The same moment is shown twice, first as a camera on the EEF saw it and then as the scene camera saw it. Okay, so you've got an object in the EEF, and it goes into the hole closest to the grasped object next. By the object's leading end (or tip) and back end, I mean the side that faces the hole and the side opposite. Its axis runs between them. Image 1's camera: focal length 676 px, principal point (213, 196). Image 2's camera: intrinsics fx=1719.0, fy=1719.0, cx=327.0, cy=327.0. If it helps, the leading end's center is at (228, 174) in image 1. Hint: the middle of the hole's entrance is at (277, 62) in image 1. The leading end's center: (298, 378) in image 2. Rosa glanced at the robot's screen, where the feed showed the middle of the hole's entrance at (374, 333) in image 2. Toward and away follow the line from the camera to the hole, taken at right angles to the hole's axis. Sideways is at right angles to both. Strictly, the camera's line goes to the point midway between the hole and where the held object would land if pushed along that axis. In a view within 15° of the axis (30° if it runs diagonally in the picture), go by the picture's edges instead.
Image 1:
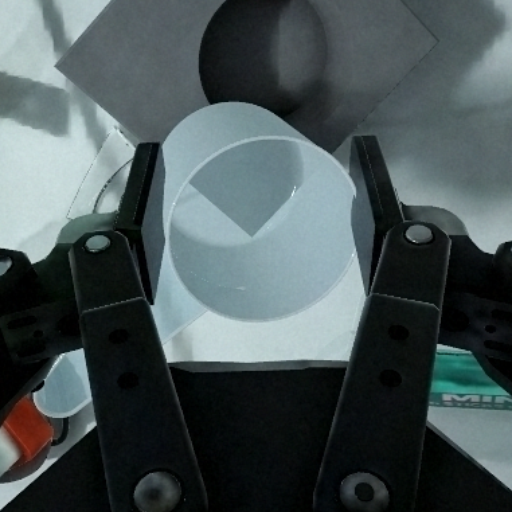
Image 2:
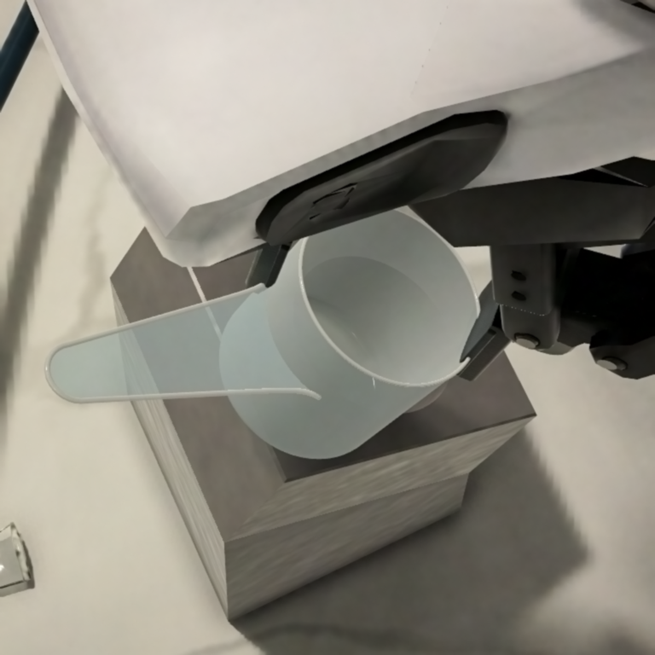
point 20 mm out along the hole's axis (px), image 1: (293, 69)
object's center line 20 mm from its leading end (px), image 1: (242, 196)
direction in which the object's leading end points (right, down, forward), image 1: [-0.17, -0.32, 0.93]
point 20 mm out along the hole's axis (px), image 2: (410, 295)
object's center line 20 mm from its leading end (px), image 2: (335, 343)
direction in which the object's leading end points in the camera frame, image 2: [-0.46, 0.44, 0.77]
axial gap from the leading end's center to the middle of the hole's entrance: 0.0078 m
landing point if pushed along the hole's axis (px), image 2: (284, 392)
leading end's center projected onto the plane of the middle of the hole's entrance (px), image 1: (225, 168)

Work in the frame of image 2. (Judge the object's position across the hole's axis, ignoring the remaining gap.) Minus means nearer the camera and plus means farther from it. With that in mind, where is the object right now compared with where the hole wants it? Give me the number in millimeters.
-35.3 mm

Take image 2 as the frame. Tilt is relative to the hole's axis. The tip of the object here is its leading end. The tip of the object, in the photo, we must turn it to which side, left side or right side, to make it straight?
right

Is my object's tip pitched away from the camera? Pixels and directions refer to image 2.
Yes.

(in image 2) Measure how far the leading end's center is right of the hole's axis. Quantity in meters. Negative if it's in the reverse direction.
-0.0064

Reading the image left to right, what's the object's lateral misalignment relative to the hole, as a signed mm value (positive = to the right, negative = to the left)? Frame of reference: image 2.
-6.4 mm

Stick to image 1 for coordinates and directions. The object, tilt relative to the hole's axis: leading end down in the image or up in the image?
up

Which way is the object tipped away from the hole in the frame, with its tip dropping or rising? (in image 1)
rising
